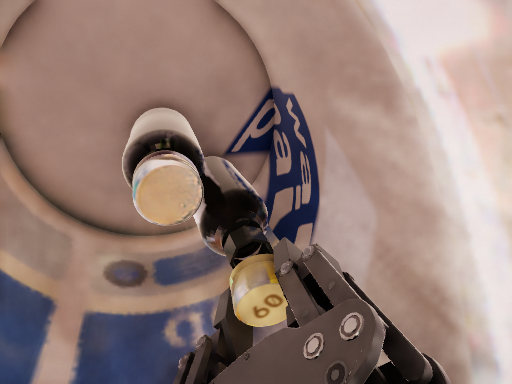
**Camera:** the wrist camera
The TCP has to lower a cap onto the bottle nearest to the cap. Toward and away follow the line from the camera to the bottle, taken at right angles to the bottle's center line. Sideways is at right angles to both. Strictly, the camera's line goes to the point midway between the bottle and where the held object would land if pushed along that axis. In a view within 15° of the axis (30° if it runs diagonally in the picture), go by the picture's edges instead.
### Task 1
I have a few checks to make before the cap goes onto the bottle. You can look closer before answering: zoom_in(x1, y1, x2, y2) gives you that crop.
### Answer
zoom_in(200, 210, 310, 320)
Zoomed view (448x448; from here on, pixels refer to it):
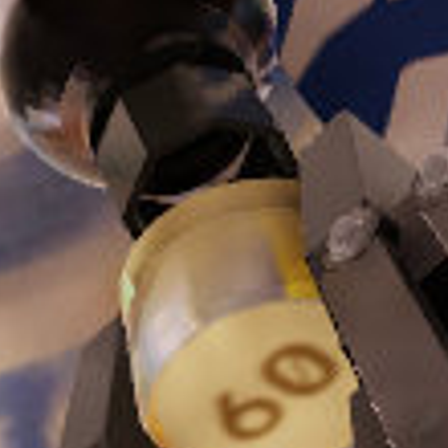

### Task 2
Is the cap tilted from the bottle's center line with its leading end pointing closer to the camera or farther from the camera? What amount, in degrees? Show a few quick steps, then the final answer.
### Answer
Leading end at (248, 271)
10 mm back along its center line: (264, 341)
If it were straight, that would be at (281, 330)
The difference has a component of 2.0 px farther from the camera
At about 7.31 px/mm, that's 2.0 / 7.31 = 0.3 mm
Its tail end leans asin(0.3 / 10) = 2° that way, so its leading end points closer to the camera
Answer: closer, 2 deg

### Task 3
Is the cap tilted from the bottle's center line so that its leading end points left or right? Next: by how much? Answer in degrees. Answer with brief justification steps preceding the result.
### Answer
Leading end at (248, 271)
10 mm back along its center line: (264, 341)
If it were straight, that would be at (281, 330)
The difference has a component of 20.1 px left
At about 9.91 px/mm, that's 20.1 / 9.91 = 2.0 mm
Its tail end leans asin(2.0 / 10) = 12° that way, so its leading end points right
Answer: right, 12 deg
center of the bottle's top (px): (215, 200)
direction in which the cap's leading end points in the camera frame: [-0.14, -0.49, 0.86]
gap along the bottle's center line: 13.8 mm
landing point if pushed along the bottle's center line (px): (210, 201)
